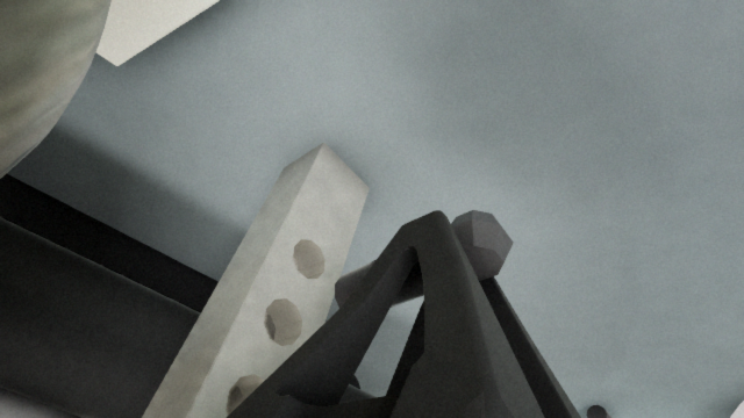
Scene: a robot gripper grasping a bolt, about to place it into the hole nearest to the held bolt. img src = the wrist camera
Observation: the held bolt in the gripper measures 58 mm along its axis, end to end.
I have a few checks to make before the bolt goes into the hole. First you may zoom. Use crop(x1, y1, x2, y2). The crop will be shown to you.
crop(240, 120, 530, 410)
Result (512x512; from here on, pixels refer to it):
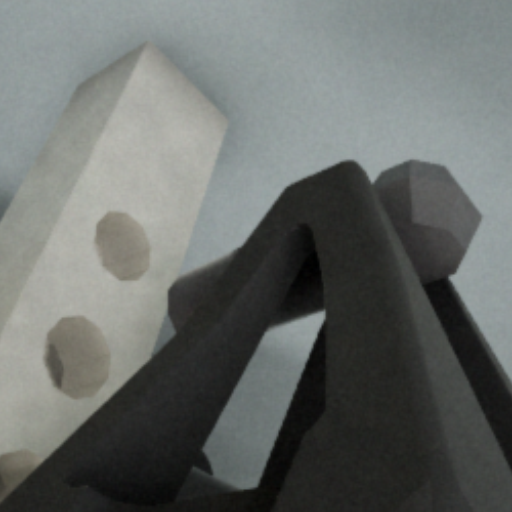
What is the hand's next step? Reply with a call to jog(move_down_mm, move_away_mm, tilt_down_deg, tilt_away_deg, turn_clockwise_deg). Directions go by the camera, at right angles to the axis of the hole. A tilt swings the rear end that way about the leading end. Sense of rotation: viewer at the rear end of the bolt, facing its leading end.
jog(0.9, -4.6, 3, -3, 0)
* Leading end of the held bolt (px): (196, 313)
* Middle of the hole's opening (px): (78, 356)
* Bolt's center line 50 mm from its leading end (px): (424, 219)
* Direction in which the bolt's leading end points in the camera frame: [-0.75, 0.40, 0.52]
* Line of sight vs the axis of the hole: 39°
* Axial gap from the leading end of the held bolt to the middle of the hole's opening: 3.12 cm
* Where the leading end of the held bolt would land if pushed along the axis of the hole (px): (93, 346)
